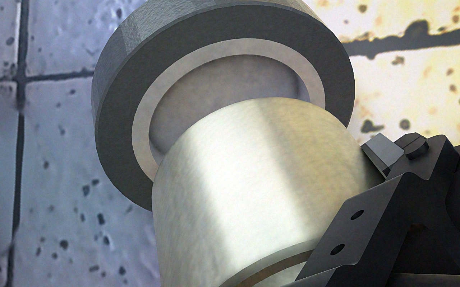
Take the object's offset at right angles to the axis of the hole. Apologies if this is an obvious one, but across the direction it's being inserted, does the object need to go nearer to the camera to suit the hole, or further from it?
further

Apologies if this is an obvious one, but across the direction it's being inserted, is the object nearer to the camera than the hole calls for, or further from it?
nearer

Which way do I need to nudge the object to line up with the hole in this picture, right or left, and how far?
Right, 0.7 mm

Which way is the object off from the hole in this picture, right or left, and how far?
Left, 0.7 mm

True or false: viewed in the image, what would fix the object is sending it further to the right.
True

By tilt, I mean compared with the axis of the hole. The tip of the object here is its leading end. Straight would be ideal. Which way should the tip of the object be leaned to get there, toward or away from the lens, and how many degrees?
Toward the lens, 8°
